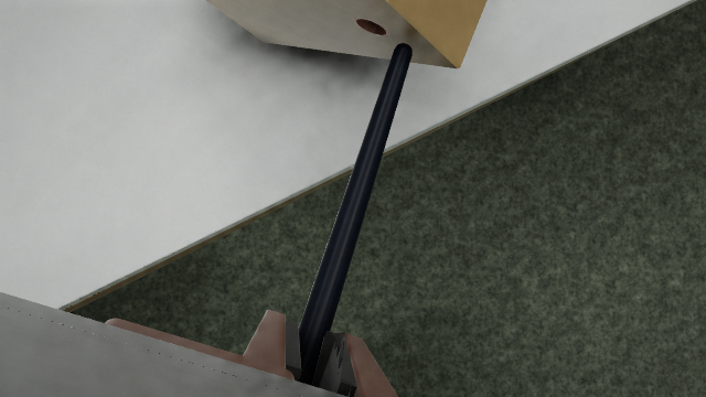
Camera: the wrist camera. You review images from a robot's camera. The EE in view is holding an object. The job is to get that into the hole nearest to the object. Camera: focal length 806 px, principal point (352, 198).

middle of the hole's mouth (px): (371, 27)
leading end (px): (405, 44)
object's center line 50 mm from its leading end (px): (338, 254)
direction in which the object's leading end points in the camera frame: [0.30, -0.95, 0.09]
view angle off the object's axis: 73°
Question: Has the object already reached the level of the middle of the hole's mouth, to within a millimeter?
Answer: yes
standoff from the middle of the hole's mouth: 1 mm
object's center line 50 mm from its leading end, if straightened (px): (321, 248)
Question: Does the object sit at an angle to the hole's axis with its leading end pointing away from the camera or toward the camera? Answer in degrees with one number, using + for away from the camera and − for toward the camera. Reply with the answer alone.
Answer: -1
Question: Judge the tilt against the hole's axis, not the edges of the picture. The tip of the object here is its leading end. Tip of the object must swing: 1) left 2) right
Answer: 2
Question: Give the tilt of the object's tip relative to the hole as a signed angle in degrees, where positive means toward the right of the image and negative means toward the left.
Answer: -5°
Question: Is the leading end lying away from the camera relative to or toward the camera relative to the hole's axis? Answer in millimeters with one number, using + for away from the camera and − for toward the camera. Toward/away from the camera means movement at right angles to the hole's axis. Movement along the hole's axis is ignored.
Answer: -1
